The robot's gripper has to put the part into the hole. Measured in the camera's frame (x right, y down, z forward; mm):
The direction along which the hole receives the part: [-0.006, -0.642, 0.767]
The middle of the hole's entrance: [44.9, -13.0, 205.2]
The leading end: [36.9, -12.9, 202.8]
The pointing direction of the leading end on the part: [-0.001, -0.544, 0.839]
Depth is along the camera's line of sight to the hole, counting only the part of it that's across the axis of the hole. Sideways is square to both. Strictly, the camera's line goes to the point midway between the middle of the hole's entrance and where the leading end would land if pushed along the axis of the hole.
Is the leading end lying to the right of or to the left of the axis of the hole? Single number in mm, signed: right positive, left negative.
-7
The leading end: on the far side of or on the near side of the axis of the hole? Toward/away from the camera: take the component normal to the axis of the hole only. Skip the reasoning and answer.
Near side
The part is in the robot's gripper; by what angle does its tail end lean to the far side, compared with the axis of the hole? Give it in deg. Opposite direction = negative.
-7
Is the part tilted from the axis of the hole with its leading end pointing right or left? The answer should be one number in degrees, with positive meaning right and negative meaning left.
-2
